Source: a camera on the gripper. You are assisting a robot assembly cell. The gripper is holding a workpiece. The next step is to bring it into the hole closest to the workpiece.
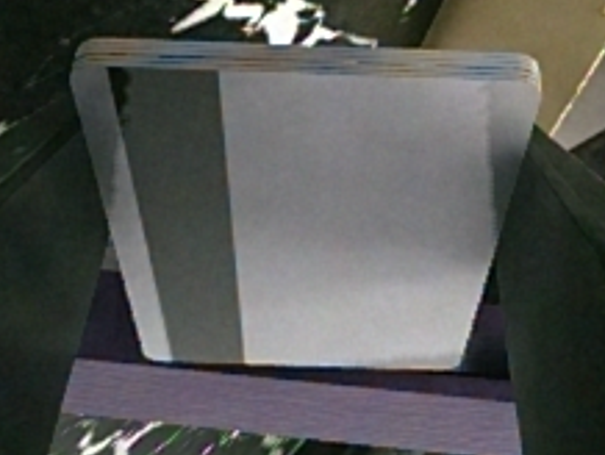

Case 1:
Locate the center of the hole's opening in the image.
(375, 345)

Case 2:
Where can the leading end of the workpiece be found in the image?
(303, 353)

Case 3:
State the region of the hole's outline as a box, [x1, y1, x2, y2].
[214, 309, 539, 384]

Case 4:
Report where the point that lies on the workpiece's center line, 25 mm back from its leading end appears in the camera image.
(304, 291)

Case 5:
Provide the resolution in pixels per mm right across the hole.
5.6

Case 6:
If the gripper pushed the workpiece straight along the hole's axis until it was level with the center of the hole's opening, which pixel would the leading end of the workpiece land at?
(304, 359)

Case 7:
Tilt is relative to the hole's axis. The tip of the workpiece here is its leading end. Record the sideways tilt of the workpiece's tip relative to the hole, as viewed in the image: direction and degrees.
Left, 6°

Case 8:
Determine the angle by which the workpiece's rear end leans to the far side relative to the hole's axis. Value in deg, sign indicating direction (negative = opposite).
4

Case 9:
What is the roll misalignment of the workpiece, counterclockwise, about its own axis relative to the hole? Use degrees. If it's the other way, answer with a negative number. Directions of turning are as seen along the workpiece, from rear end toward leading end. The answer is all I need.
5

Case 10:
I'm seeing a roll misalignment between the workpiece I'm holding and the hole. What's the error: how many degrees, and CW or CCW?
5° CCW

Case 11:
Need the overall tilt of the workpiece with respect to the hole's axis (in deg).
7
